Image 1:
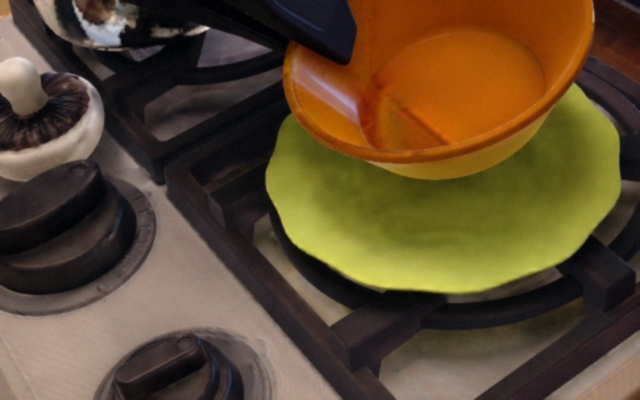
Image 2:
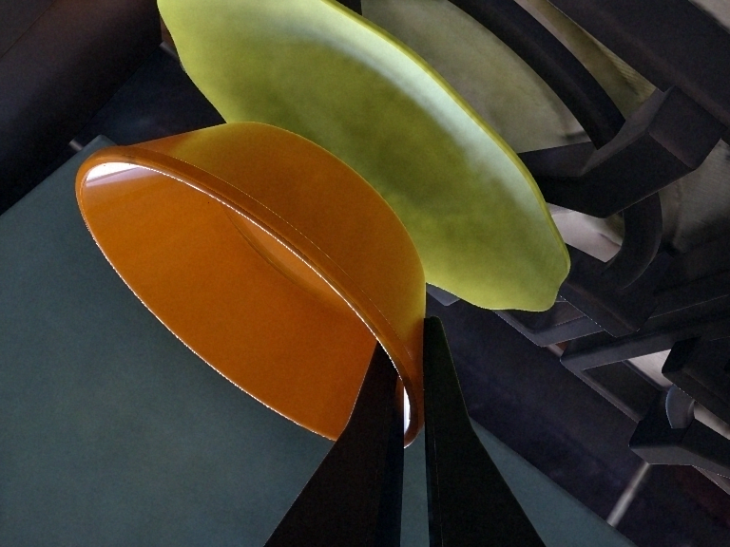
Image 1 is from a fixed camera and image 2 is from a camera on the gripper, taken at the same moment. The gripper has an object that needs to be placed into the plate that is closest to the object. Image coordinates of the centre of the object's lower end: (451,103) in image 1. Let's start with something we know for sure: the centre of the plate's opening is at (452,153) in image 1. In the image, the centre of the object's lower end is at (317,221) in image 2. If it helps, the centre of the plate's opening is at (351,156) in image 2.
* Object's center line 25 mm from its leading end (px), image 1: (431,36)
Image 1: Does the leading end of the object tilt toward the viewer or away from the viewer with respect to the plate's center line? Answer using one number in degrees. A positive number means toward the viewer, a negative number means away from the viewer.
-6
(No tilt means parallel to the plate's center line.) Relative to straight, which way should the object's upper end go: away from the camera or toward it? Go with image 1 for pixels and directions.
Its upper end should go away from the camera.
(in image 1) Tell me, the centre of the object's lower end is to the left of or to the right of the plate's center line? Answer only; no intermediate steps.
Right
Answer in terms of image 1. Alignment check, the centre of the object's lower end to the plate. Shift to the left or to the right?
Left
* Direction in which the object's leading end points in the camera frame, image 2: [0.54, -0.72, 0.45]
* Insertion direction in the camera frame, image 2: [0.58, -0.76, 0.27]
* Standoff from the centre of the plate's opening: 15 mm
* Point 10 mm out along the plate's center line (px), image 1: (450,126)
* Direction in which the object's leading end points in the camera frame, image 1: [0.30, 0.60, 0.74]
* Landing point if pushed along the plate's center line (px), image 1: (454,143)
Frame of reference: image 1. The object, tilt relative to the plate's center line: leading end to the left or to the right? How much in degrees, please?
Right, 8°
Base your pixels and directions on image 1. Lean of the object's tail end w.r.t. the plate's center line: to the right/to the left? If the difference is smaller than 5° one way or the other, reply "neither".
Left
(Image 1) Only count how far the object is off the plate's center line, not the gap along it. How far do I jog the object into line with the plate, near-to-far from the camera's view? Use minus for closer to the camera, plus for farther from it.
-4 mm
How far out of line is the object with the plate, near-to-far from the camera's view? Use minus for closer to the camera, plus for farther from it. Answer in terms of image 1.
+4 mm
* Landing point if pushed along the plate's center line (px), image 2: (359,169)
